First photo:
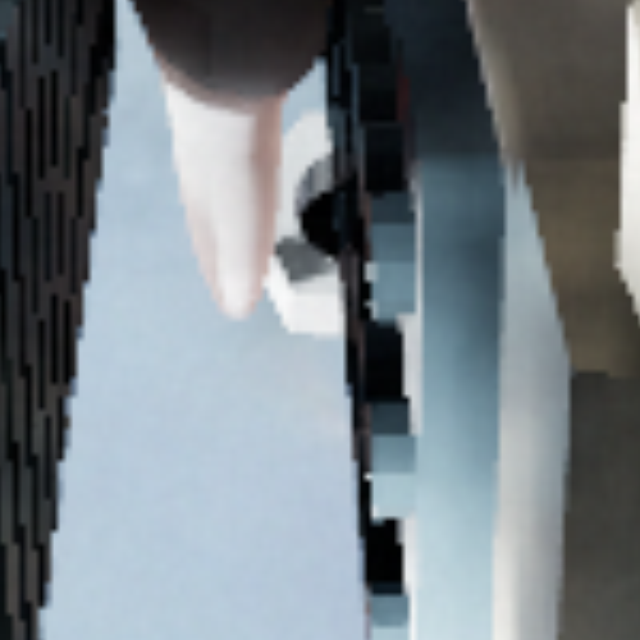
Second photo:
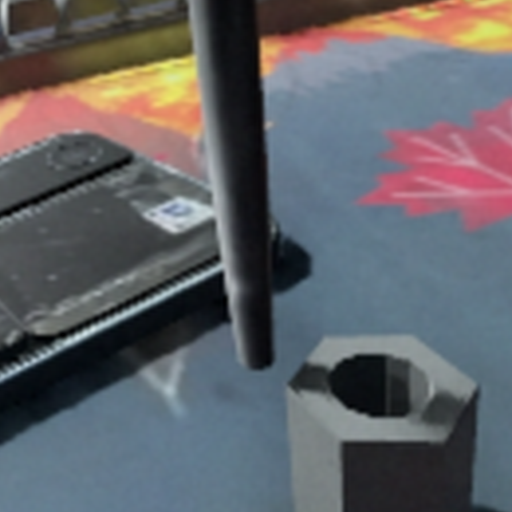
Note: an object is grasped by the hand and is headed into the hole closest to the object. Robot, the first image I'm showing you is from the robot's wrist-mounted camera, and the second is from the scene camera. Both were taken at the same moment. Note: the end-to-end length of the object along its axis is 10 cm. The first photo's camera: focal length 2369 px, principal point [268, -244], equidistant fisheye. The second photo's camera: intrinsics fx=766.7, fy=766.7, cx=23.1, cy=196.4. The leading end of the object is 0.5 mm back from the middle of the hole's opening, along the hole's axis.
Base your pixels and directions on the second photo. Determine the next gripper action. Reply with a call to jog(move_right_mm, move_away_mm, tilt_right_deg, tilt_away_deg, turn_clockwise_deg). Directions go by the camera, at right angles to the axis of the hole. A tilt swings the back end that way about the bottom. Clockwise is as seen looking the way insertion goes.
jog(11.3, -2.7, 0, 0, 0)
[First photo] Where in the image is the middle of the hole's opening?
[352, 204]
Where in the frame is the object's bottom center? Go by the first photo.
[237, 295]
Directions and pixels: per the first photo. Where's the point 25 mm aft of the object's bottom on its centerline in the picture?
[233, 238]
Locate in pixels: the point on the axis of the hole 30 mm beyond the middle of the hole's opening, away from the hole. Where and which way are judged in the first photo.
[366, 116]
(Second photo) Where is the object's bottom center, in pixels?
[256, 359]
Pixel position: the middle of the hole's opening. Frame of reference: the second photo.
[379, 384]
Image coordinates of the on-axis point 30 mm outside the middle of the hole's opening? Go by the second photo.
[377, 92]
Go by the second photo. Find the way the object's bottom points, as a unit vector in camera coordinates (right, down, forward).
[0.21, 0.87, 0.44]
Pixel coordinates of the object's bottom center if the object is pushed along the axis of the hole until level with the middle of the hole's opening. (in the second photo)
[256, 362]
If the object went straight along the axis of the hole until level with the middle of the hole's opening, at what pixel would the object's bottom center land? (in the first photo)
[237, 296]
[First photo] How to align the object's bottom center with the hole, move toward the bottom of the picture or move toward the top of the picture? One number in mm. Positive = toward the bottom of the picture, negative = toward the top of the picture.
-7.3
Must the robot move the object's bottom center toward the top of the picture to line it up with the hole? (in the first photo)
Yes
